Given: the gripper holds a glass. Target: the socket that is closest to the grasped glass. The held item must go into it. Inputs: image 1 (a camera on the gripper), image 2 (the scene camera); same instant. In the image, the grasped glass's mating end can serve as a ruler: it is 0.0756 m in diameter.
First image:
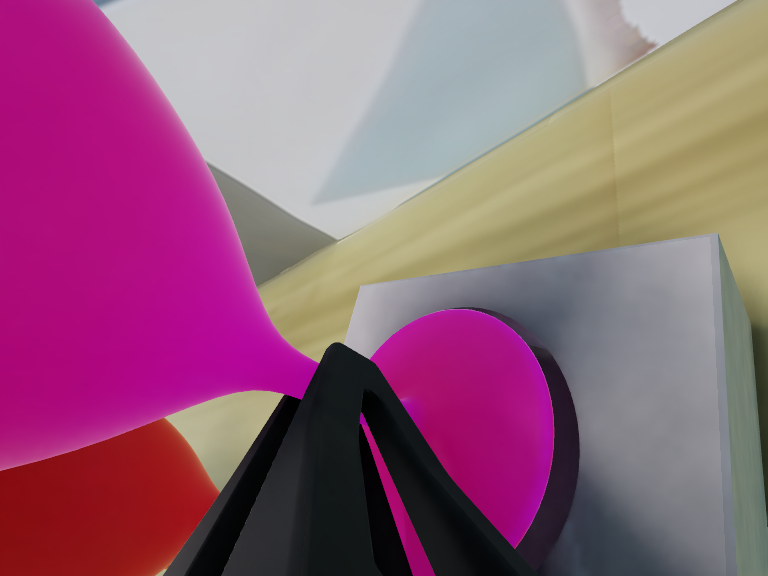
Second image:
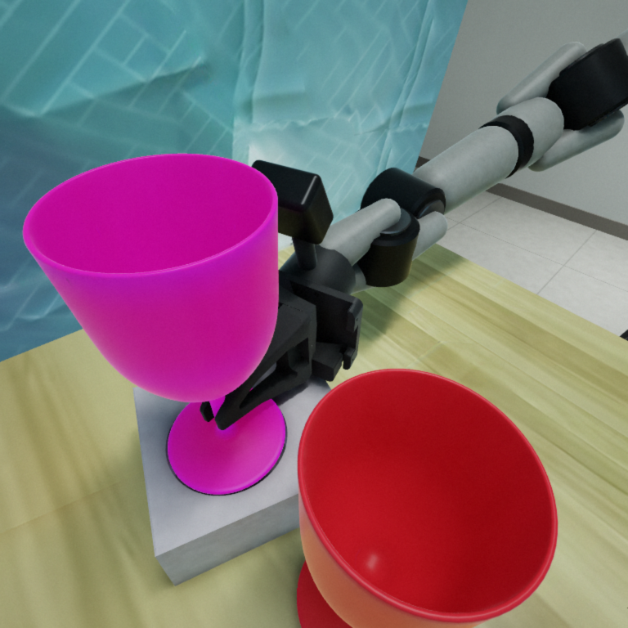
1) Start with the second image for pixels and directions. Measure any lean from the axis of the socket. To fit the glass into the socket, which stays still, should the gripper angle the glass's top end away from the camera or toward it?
Angle the top end 3 degrees away from the camera.
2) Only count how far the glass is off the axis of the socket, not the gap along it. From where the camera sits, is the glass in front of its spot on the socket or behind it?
in front
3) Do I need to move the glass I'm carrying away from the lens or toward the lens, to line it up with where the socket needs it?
I need to move it away from the lens.
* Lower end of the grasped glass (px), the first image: (425, 431)
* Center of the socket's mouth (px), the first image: (435, 435)
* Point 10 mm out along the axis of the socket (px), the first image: (413, 427)
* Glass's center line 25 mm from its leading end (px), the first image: (362, 404)
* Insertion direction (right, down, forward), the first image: [0.67, 0.42, 0.61]
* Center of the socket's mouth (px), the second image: (228, 435)
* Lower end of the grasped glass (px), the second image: (228, 435)
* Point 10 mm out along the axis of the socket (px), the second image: (226, 427)
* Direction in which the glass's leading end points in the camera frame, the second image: [-0.02, 0.71, 0.70]
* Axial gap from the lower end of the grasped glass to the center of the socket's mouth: 3 mm
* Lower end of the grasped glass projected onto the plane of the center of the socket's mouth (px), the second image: (228, 437)
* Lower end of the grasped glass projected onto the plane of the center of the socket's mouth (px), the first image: (431, 433)
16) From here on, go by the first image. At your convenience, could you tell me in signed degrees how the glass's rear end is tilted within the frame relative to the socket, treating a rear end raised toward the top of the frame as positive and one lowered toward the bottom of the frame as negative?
+3°
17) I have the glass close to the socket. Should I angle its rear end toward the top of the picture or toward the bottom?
Bottom
